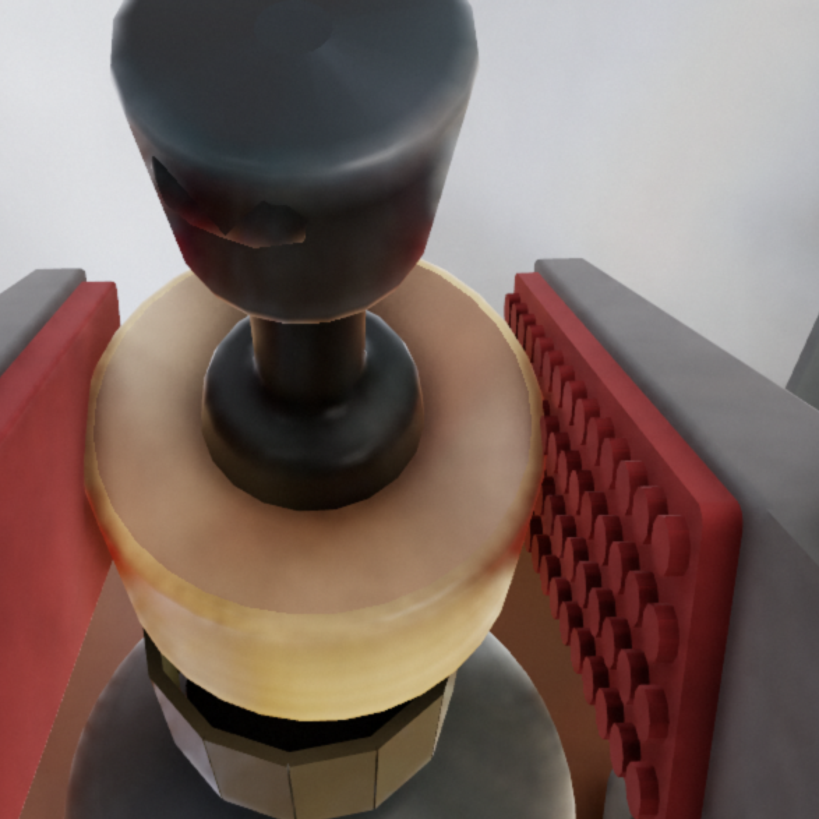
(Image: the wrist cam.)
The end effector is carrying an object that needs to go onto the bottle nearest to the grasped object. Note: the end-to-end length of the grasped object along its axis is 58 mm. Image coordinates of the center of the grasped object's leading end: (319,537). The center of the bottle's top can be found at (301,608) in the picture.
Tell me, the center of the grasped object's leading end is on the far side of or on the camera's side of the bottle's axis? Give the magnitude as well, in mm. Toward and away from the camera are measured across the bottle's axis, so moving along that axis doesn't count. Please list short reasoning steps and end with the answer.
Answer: Lower end at (319,537), bottle at (301,608)
Gap along the axis ≈ 4.5 mm
Pushed straight on, it lands at (320,560)
Its miss has a component of 46.4 px away from the camera
Scale that way ≈ 9.0 px/mm
Offset = 46.4 / 9.0 = 5.2 mm
Answer: 5.2 mm to the far side
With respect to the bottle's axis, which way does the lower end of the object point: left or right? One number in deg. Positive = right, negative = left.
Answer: 0
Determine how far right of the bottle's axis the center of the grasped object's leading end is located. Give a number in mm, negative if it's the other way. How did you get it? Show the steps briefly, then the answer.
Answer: Lower end at (319,537), bottle at (301,608)
Gap along the axis ≈ 4.5 mm
Pushed straight on, it lands at (320,560)
Its miss has a component of 21.7 px right
Scale that way ≈ 10.17 px/mm
Offset = 21.7 / 10.17 = 2.1 mm
Answer: +2.1
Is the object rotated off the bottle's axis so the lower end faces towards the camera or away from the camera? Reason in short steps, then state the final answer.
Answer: If it were straight, the object would be seen about 30° from end-on
It's seen about 27° from end-on
Its top leans 30 - 27 = 3° towards the camera, so its lower end points away from the camera
Answer: Away
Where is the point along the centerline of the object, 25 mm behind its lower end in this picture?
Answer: (311,392)
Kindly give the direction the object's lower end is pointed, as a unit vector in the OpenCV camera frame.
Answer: [0.00, 0.45, 0.89]
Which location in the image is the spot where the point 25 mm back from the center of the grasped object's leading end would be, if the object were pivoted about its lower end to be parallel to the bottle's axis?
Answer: (310,375)
